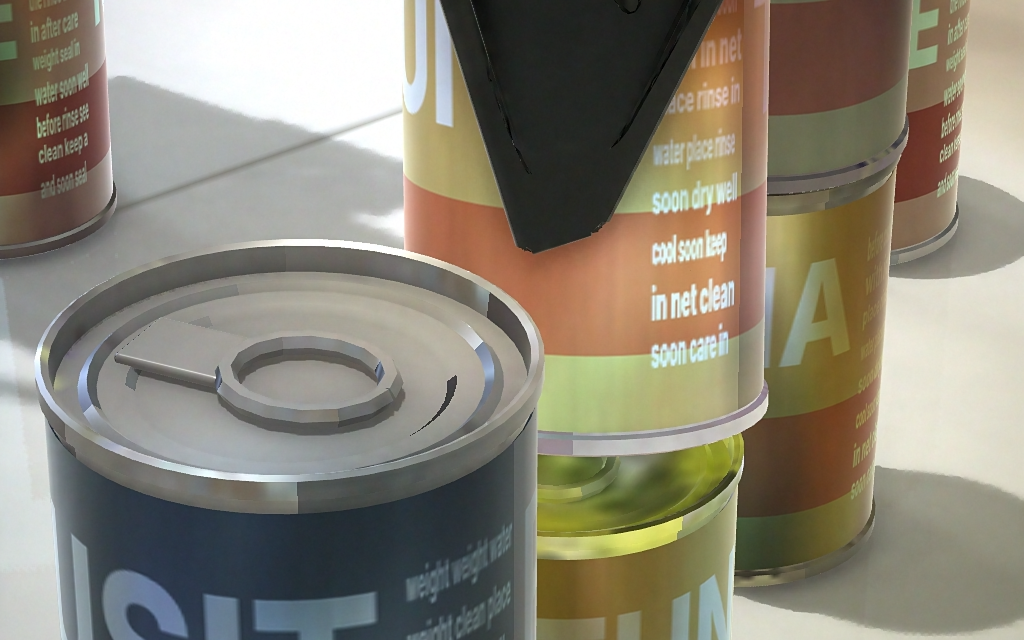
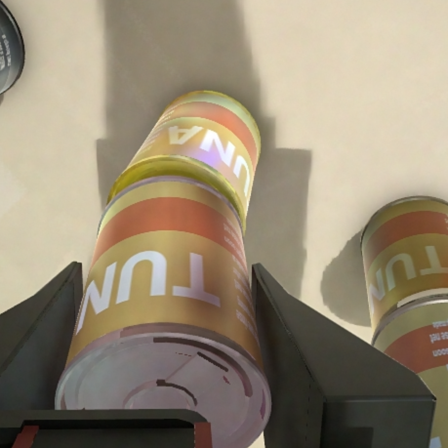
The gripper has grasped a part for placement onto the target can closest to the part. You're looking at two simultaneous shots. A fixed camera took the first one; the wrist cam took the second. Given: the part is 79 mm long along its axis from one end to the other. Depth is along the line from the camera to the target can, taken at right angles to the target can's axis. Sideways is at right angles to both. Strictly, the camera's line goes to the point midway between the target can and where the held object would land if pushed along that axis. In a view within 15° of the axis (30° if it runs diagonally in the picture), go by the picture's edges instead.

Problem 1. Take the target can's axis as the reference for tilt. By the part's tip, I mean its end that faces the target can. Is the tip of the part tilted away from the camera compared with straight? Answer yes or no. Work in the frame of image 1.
no

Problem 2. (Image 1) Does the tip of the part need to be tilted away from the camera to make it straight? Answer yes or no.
yes

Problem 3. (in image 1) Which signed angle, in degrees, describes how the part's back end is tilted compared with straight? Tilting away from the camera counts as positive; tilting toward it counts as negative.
+11.9°

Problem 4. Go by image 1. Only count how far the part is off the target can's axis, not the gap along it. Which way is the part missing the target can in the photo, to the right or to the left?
It's missing it to the right.

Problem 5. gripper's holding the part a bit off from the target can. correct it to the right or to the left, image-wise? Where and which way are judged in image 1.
to the left

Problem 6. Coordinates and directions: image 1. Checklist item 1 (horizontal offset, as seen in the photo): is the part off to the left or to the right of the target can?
Right
